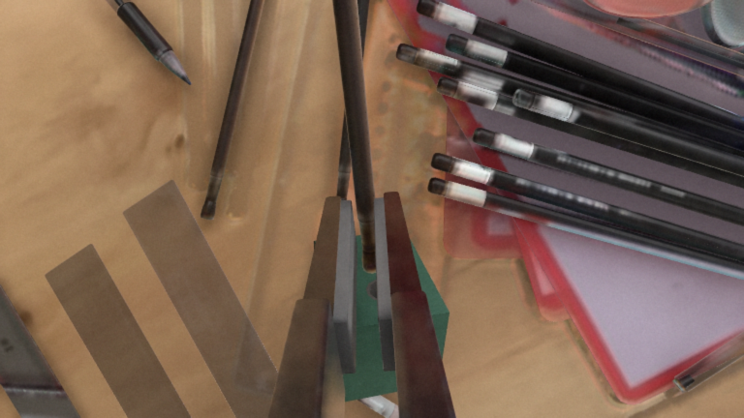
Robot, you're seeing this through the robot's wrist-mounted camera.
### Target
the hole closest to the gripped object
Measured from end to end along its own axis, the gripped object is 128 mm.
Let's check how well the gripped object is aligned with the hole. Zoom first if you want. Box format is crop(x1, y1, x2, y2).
crop(270, 160, 460, 350)
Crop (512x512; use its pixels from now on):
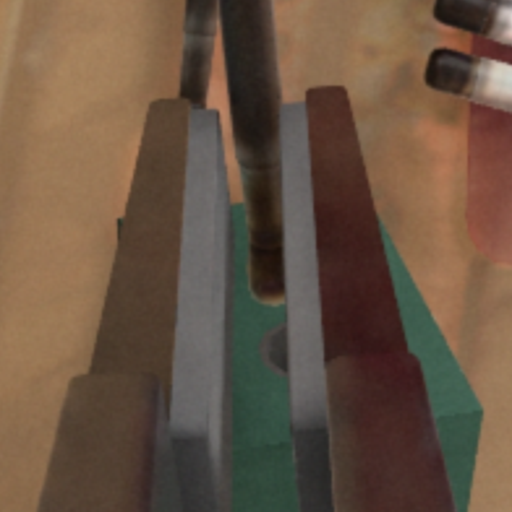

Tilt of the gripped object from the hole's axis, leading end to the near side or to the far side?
Far side

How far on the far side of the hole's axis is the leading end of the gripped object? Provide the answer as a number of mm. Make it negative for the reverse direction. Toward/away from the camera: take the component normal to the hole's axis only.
-6.3

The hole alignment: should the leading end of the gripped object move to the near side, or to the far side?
Far side

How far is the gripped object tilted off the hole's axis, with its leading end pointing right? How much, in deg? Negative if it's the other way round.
6.4

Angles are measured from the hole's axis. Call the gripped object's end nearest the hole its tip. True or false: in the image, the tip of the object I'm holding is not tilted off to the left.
True
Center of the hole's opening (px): (303, 349)
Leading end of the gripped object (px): (275, 288)
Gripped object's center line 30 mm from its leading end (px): (252, 67)
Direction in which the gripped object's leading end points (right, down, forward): [0.08, 0.83, 0.55]

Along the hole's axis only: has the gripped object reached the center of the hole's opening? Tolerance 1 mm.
No
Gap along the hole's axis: 14.7 mm
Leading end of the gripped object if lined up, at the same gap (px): (309, 257)
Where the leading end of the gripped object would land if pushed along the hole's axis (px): (271, 382)
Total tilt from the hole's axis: 6.6 degrees
